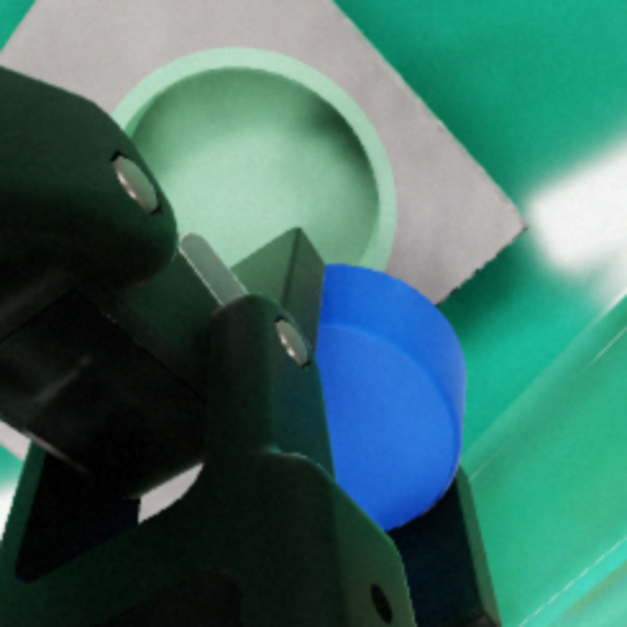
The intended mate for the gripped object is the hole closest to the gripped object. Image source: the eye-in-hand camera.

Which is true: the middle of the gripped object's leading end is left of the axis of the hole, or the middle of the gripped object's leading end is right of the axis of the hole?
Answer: Right

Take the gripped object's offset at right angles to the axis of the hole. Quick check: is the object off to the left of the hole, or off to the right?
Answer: It's off to the right.

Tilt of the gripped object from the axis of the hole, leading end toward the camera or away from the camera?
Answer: Toward

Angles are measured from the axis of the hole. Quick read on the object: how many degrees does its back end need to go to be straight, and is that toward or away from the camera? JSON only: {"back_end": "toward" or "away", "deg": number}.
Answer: {"back_end": "toward", "deg": 7.3}

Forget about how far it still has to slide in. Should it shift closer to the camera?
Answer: Yes

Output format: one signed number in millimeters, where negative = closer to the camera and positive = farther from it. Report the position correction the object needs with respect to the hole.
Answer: -20
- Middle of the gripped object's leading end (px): (342, 377)
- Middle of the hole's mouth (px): (240, 218)
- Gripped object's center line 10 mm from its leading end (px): (331, 412)
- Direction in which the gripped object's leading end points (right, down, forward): [0.22, -0.56, 0.80]
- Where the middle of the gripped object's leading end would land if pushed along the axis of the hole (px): (342, 363)
